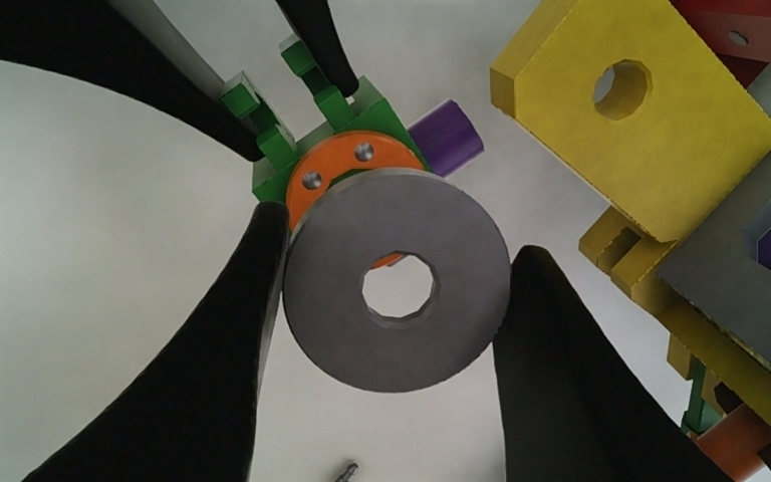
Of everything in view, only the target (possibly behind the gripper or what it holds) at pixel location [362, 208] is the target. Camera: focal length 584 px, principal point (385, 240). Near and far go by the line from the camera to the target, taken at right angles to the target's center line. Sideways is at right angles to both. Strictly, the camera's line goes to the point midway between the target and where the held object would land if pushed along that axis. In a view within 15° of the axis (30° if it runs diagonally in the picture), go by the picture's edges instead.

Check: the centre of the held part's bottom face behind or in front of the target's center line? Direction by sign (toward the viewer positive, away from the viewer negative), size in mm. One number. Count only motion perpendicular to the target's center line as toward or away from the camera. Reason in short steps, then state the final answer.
Leading end at (393, 273), target at (362, 208)
Gap along the axis ≈ 34.7 mm
Pushed straight on, it lands at (366, 214)
Its miss has a component of 7.0 px away from the viewer
Scale that way ≈ 3.39 px/mm
Offset = 7.0 / 3.39 = 2.1 mm
Answer: -2.1
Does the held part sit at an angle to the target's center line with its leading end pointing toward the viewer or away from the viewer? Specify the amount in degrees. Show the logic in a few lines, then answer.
If it were straight, the held part would be seen about 31° from end-on
It's seen about 20° from end-on
Its tail end leans 31 - 20 = 11° toward the viewer, so its leading end points away from the viewer
Answer: 11 degrees away
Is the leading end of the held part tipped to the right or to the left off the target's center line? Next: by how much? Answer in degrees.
1 degree right
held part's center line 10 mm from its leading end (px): (399, 289)
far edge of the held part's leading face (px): (430, 362)
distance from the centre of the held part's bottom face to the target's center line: 2.1 mm
